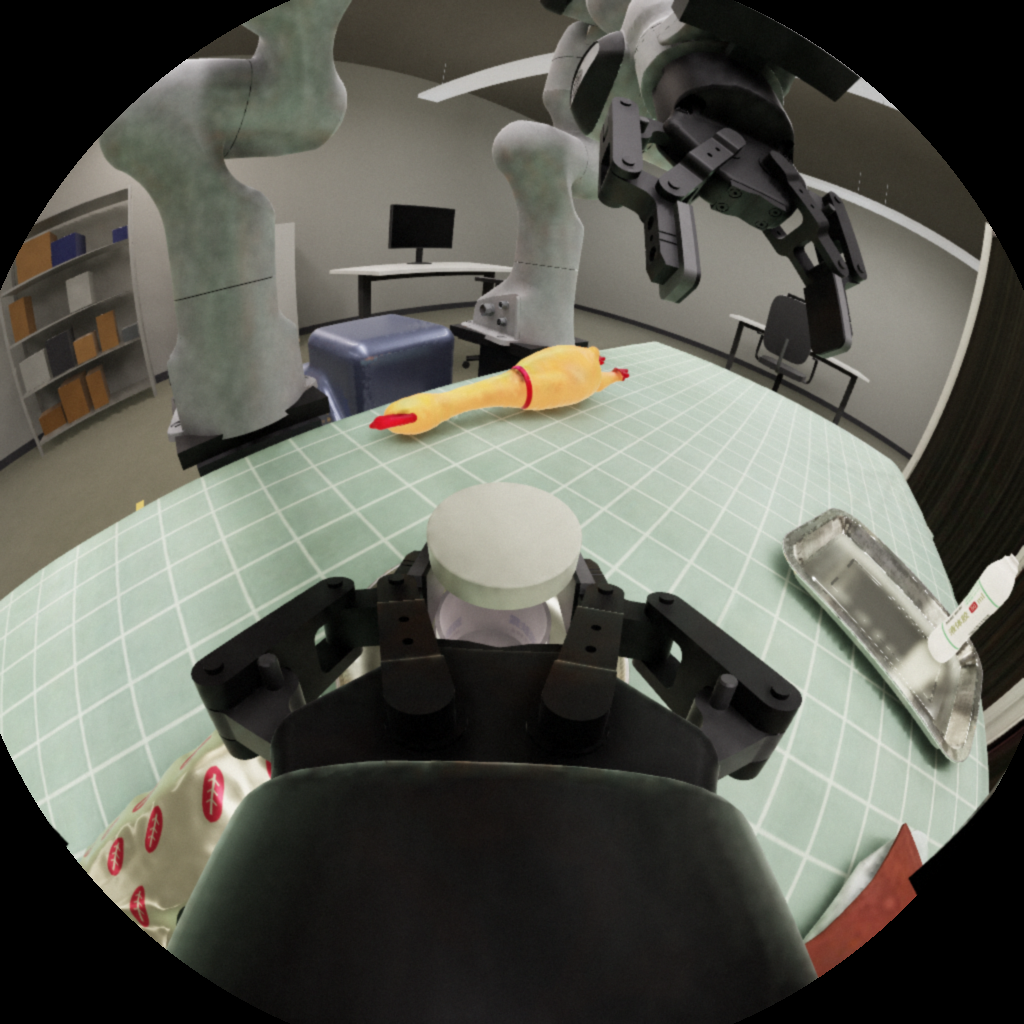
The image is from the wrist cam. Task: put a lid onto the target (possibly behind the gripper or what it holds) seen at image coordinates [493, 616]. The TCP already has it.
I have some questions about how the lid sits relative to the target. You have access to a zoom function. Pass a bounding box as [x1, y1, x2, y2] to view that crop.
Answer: [370, 450, 610, 690]
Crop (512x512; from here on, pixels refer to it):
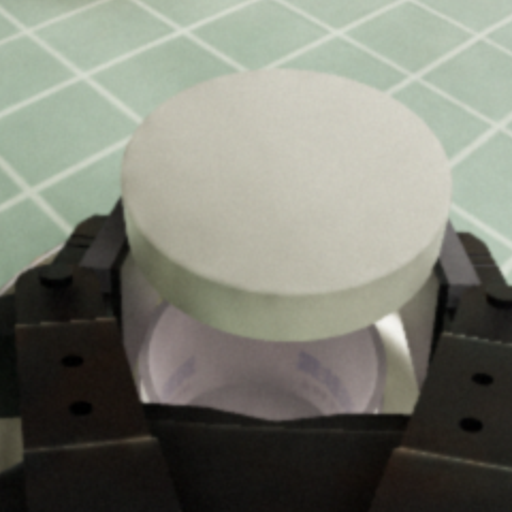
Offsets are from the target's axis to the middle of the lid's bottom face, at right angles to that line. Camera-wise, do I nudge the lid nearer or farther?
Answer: nearer
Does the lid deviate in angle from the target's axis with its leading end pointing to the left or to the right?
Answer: Right
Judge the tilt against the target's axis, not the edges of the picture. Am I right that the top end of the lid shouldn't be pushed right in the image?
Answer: No
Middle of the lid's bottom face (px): x=284, y=214
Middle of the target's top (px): x=264, y=354
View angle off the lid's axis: 45°
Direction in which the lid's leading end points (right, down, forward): [-0.05, 0.77, 0.63]
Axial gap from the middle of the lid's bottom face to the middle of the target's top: 26.0 mm
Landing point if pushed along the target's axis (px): x=272, y=311
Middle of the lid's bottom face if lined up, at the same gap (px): x=276, y=259
